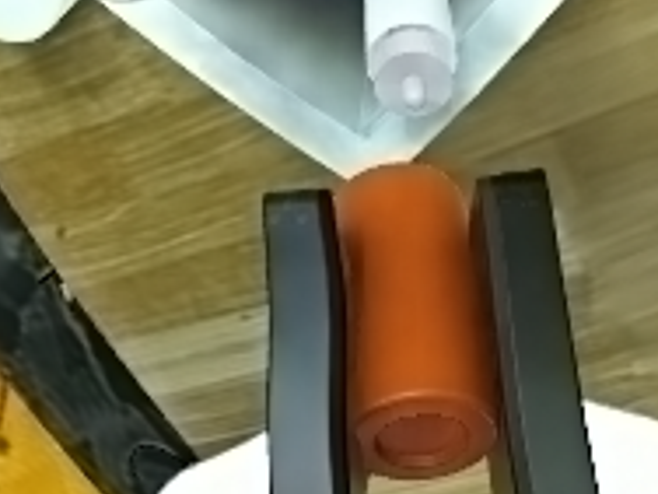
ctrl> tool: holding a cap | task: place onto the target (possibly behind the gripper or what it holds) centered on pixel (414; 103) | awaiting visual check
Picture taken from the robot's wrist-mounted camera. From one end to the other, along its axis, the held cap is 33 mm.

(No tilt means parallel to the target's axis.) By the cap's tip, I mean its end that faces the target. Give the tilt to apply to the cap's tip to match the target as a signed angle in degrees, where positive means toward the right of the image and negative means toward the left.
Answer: +6.2°
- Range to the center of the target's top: 14.2 cm
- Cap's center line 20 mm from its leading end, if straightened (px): [390, 324]
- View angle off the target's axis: 28.3 deg
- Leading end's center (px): [397, 213]

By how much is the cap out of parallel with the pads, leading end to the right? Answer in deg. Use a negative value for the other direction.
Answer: 0.3
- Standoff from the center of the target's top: 31.1 mm
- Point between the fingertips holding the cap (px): [399, 227]

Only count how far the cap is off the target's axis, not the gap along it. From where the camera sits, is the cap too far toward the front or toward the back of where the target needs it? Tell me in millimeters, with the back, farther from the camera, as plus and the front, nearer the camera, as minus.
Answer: -1.9 mm

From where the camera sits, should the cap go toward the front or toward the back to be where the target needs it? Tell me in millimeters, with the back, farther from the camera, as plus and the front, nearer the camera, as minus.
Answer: +1.9 mm
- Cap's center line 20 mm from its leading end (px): [411, 340]

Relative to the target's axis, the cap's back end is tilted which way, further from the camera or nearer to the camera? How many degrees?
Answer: Further, 6.5 deg

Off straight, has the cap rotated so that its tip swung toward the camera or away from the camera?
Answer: Toward the camera
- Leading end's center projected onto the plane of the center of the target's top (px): [404, 91]
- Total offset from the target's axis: 2.4 mm
